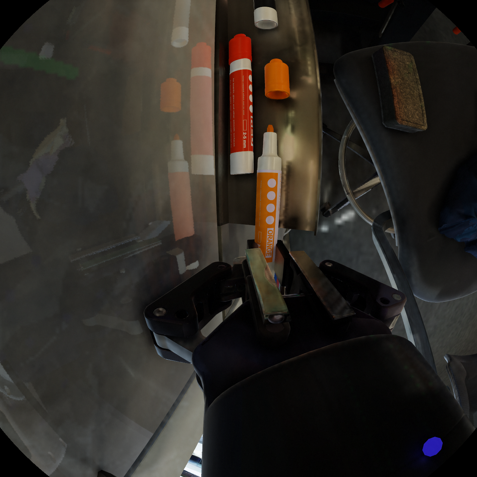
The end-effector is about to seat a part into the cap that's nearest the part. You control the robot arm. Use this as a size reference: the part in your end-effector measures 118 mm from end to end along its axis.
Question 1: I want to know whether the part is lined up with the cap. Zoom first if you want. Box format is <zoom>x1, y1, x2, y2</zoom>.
<zoom>210, 80, 310, 180</zoom>
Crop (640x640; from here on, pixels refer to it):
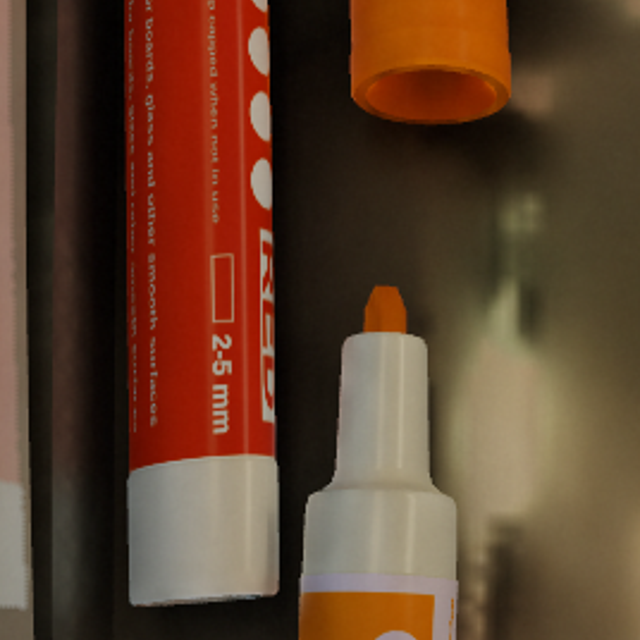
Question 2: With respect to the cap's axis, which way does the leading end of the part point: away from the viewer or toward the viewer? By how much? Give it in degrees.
0.0 degrees
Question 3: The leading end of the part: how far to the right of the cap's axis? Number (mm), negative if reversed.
-6
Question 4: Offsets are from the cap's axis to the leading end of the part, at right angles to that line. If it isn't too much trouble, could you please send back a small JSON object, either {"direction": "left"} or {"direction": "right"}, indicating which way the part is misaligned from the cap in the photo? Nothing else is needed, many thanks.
{"direction": "left"}
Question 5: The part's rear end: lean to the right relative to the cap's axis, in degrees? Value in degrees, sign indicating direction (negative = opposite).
-0.8
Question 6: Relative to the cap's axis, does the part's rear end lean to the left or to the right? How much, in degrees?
0.8 degrees left
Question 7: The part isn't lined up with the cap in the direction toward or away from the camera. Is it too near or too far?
Too far
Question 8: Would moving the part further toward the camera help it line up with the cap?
Yes
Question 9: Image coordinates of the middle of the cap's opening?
(431, 95)
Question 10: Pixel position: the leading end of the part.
(385, 287)
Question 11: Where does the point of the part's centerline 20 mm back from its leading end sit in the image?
(385, 457)
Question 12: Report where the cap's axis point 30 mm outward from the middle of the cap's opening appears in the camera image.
(439, 339)
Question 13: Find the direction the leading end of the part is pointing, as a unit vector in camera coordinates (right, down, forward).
[0.01, -0.97, -0.26]
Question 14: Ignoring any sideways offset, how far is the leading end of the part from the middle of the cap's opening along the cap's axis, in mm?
23 mm
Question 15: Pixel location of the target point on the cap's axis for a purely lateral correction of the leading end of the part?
(438, 281)
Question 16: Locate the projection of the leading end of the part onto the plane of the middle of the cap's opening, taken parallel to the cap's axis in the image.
(380, 105)
